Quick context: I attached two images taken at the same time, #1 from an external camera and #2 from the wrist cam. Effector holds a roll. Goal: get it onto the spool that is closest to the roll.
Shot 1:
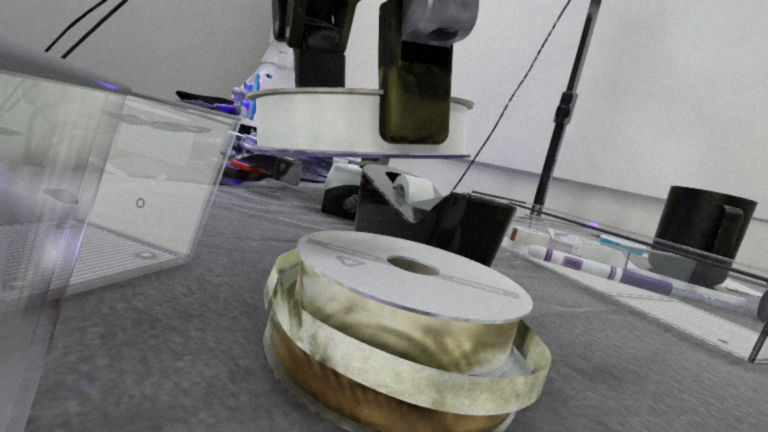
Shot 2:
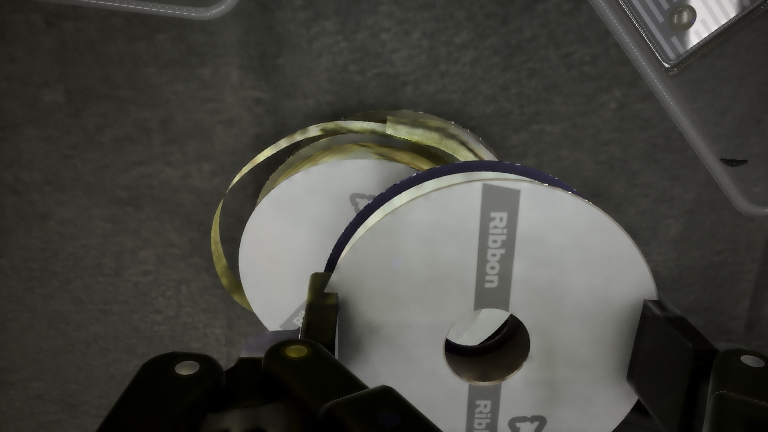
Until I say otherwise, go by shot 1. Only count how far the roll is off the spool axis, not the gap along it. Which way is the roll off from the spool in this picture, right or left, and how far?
Left, 28 mm
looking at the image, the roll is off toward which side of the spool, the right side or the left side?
the left side
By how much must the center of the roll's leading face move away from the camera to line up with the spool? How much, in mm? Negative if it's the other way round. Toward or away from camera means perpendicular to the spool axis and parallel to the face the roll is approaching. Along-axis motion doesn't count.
-18
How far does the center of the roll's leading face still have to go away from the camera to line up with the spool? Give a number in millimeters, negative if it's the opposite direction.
-18
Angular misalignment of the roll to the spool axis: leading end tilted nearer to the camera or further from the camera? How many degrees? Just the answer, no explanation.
3° further
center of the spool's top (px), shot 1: [413, 264]
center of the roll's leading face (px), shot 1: [362, 153]
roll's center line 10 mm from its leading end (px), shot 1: [362, 127]
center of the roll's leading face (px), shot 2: [472, 310]
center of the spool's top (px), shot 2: [365, 275]
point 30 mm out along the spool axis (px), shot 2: [358, 335]
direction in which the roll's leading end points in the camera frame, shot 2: [-0.04, -0.32, 0.95]
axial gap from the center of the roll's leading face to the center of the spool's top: 34 mm
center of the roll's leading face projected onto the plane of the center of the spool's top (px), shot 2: [463, 244]
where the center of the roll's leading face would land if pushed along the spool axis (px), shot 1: [343, 235]
